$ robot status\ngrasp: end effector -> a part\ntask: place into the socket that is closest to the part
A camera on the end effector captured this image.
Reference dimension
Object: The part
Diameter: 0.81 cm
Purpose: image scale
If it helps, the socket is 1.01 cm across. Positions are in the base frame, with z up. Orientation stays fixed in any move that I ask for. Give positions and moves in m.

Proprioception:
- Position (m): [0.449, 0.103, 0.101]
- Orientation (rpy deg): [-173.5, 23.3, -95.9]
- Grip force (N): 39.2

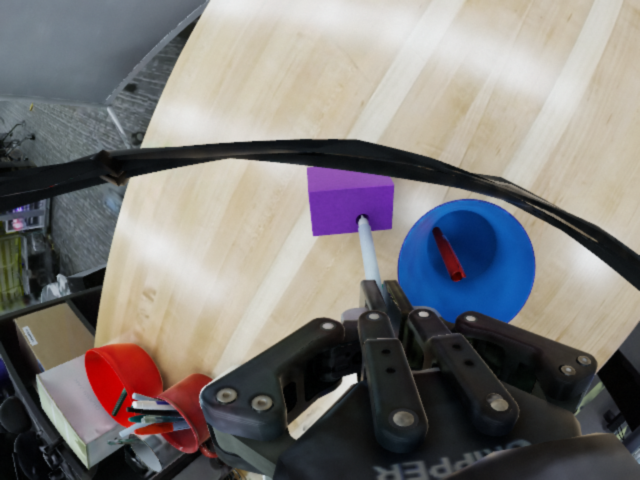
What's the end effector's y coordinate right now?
0.103

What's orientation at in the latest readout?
[-173.5, 23.3, -95.9]

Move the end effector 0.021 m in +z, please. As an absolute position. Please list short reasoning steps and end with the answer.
Now at [0.449, 0.103, 0.101]
Move by [0.000, 0.000, 0.021]
x: 0.449 + 0.000 = 0.449
y: 0.103 + 0.000 = 0.103
z: 0.101 + 0.021 = 0.122
=> [0.449, 0.103, 0.122]
